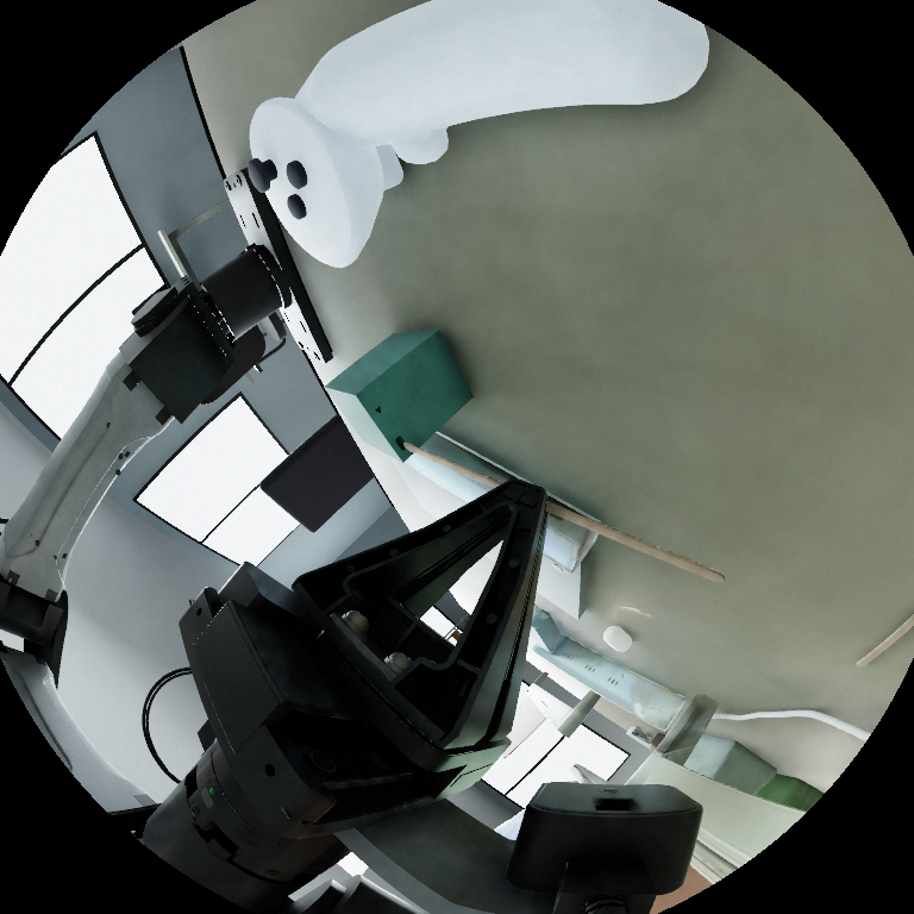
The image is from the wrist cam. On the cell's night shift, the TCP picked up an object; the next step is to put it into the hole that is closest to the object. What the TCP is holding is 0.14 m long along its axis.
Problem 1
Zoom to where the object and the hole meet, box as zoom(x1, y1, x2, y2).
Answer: zoom(360, 400, 480, 520)
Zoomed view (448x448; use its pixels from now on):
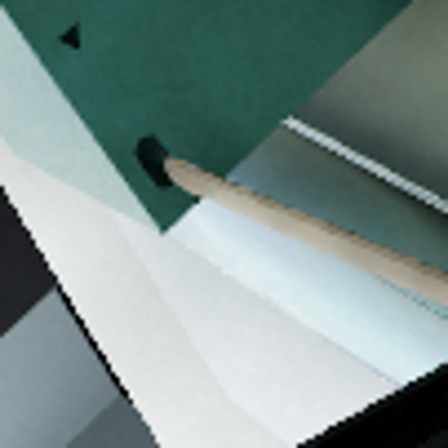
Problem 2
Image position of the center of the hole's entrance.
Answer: (156, 162)
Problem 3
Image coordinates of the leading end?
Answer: (169, 168)
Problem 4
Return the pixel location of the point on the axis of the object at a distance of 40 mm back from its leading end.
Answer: (396, 266)
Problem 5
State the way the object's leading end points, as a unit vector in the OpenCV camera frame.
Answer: [-0.71, -0.28, 0.65]
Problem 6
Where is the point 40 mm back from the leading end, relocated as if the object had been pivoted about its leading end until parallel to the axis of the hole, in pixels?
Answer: (365, 256)
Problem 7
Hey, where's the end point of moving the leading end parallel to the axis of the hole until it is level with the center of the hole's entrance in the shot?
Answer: (157, 163)
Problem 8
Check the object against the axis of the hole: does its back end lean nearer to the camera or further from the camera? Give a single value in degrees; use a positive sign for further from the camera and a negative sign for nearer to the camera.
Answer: 7
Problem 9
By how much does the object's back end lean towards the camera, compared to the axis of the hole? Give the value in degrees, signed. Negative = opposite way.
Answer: -7
